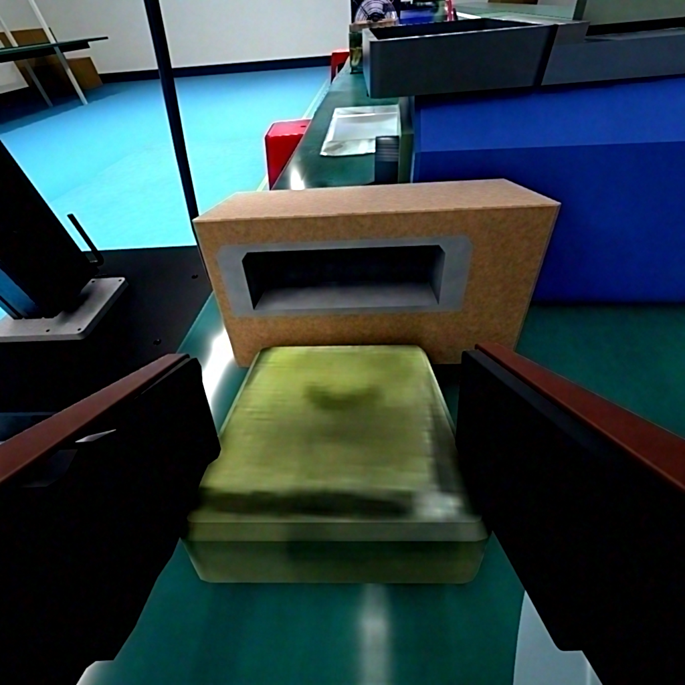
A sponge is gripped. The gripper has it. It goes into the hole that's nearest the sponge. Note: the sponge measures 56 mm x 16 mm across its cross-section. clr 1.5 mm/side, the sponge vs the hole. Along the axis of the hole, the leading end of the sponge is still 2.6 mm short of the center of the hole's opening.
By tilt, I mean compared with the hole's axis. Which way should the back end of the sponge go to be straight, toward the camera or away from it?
Away from the camera, by 6°.
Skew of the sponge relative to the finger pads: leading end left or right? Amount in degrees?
right, 2°
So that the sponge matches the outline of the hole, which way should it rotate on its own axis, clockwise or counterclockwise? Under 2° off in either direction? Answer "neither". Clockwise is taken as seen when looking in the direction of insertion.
neither
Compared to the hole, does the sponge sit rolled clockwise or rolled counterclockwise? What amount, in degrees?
clockwise, 1°
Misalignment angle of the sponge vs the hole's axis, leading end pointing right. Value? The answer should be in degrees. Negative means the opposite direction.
-1
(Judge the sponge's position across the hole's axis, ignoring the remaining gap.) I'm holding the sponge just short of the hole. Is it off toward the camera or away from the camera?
It's off away from the camera.
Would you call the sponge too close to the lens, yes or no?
No
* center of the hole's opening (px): (342, 279)
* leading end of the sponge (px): (340, 363)
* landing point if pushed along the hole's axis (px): (341, 359)
